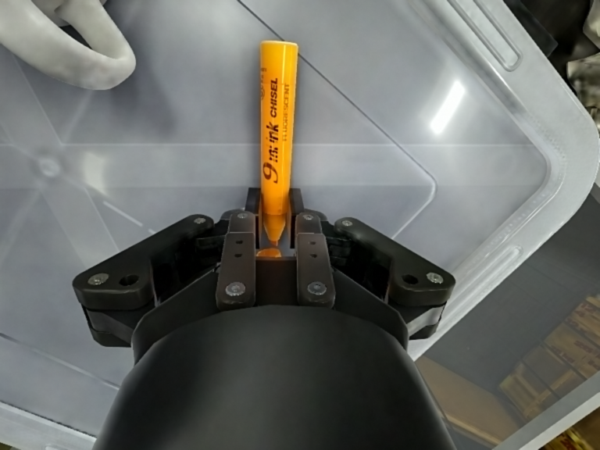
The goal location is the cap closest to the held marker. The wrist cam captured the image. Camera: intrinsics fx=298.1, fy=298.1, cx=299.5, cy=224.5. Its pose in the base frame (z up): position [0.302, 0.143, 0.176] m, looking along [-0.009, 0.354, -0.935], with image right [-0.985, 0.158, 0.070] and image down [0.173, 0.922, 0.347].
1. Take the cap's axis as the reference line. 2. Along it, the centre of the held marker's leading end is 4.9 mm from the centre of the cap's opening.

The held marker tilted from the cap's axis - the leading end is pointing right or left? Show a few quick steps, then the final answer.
Leading end at (274, 245)
50 mm back along its center line: (276, 172)
If it were straight, that would be at (260, 172)
The difference has a component of 15.6 px right
At about 1.67 px/mm, that's 15.6 / 1.67 = 9.3 mm
Its rear end leans asin(9.3 / 50) = 11° that way, so its leading end points left
Answer: left
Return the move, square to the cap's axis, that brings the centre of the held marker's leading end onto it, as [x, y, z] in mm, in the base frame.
[5.3, -0.1, 0.7]
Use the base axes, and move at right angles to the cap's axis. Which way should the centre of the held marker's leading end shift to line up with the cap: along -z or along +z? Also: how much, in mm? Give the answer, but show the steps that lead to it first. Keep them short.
Move right ≈ -5.4 mm, along [-0.99, 0.01, -0.10]
Move farther from the camera ≈ -0.2 mm, along [0.10, -0.04, -0.99]
z: -5.4 × -0.1 + -0.2 × -0.99 = 0.7 mm
Answer: 0.7 mm +z
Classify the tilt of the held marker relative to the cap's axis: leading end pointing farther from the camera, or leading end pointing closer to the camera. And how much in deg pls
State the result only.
6 degrees farther
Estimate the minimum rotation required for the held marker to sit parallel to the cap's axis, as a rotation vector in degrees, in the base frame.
[4, 0, 11]
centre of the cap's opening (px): (268, 253)
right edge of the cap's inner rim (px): (278, 251)
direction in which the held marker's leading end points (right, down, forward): [-0.06, 0.89, 0.44]
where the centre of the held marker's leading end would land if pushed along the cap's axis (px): (275, 251)
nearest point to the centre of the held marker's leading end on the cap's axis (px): (266, 247)
